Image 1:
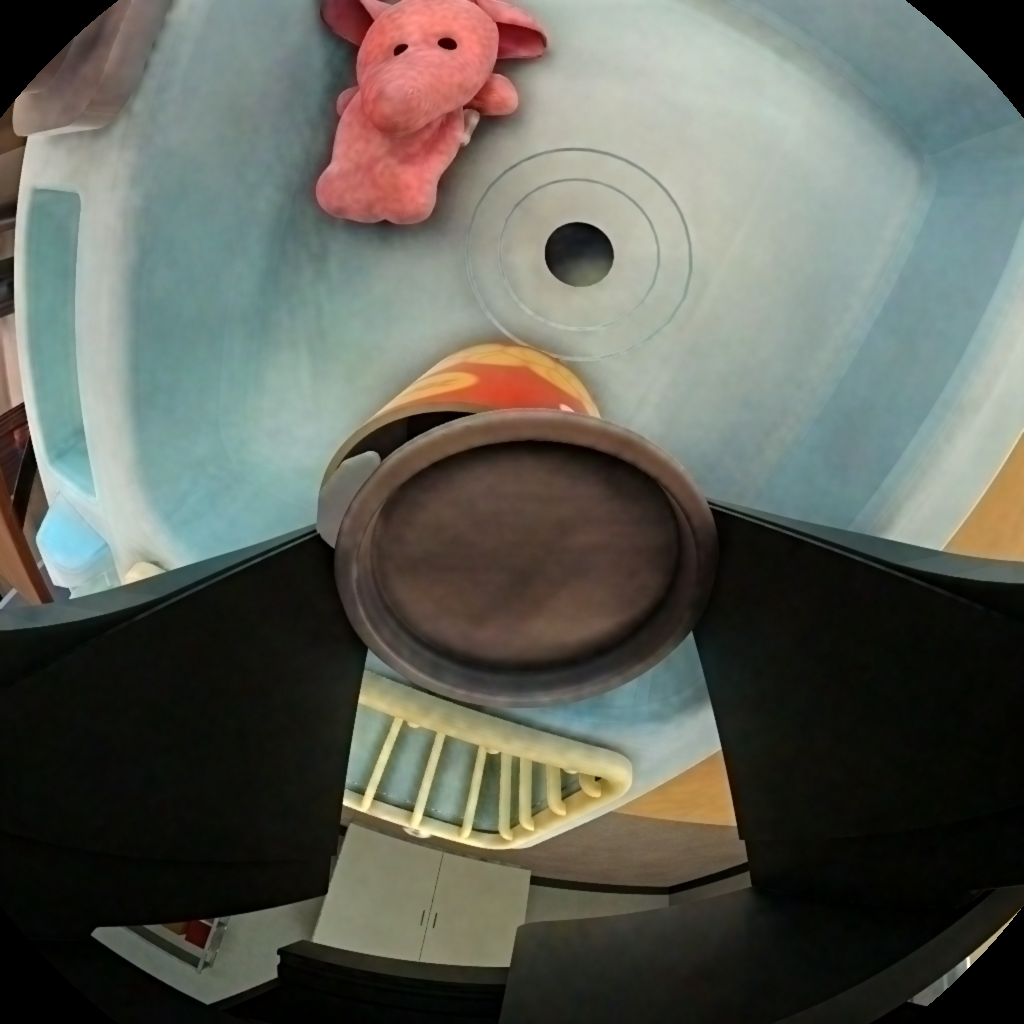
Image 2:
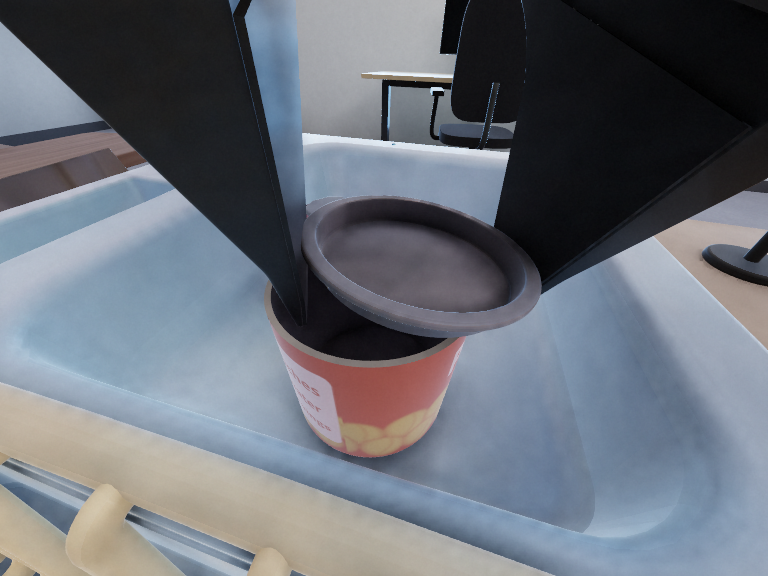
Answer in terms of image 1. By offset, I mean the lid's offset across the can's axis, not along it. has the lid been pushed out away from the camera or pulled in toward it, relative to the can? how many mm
pulled in toward the camera, 4 mm

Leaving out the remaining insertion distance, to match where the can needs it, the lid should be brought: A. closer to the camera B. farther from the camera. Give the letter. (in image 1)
B

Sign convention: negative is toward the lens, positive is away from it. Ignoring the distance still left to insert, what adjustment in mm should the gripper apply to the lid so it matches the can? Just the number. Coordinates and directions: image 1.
4

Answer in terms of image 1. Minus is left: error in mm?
13 mm

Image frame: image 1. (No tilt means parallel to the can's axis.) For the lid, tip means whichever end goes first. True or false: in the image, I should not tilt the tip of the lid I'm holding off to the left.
True

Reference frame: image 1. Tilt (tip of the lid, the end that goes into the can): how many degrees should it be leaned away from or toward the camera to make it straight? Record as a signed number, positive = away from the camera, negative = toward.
-2.6°
